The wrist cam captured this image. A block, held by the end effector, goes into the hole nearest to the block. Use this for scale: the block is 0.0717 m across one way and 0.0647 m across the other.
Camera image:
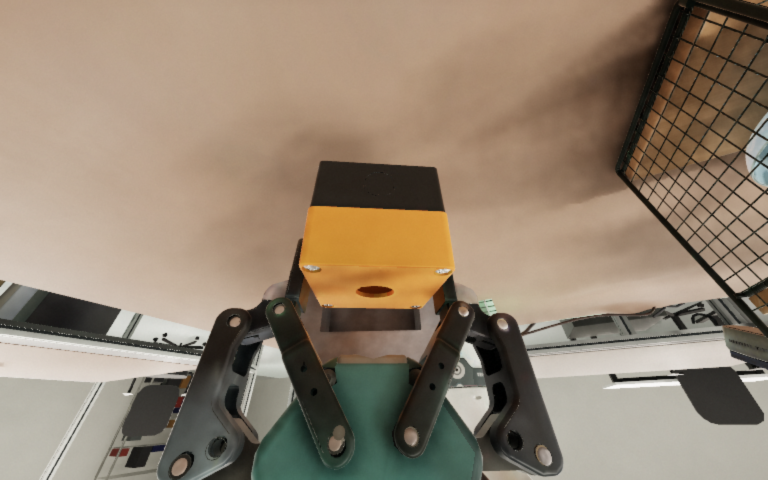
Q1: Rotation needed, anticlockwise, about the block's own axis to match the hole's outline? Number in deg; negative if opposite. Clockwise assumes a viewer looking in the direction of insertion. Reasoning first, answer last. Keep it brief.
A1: Across its leading end, its midline runs from (327, 265) to (417, 268)
Matched to the hole, that would run from (327, 266) to (417, 267)
So it's rolled about 1° clockwise
Answer: +1
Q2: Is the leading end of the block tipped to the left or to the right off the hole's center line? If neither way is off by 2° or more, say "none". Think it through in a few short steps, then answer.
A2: Leading end at (372, 266)
50 mm back along its center line: (376, 233)
If it were straight, that would be at (370, 226)
The difference has a component of 5.5 px to the right
At about 1.66 px/mm, that's 5.5 / 1.66 = 3.3 mm
Its tail end leans asin(3.3 / 50) = 4° that way, so its leading end points to the left
Answer: left
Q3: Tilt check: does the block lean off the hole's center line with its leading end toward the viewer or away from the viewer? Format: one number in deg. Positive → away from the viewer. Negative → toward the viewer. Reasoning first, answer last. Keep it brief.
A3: If it were straight, the block would be seen about 29° from end-on
It's seen about 23° from end-on
Its tail end leans 29 - 23 = 6° toward the viewer, so its leading end points away from the viewer
Answer: +6
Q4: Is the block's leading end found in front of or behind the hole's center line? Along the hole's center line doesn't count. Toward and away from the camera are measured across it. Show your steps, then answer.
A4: Leading end at (372, 266), hole at (371, 287)
Gap along the axis ≈ 23.7 mm
Pushed straight in, it lands at (373, 280)
Its miss has a component of 7.1 px away from the viewer
Scale that way ≈ 1.09 px/mm
Offset = 7.1 / 1.09 = 6.5 mm
Answer: behind
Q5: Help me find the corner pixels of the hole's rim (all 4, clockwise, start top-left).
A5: (329, 253), (413, 252), (421, 330), (319, 332)
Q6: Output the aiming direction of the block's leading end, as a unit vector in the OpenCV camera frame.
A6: [-0.08, 0.49, 0.87]
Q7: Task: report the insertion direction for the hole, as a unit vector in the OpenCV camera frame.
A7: [-0.01, 0.58, 0.81]
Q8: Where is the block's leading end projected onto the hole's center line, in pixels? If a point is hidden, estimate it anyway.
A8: (370, 274)
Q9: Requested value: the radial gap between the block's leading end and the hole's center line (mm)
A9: 7.0
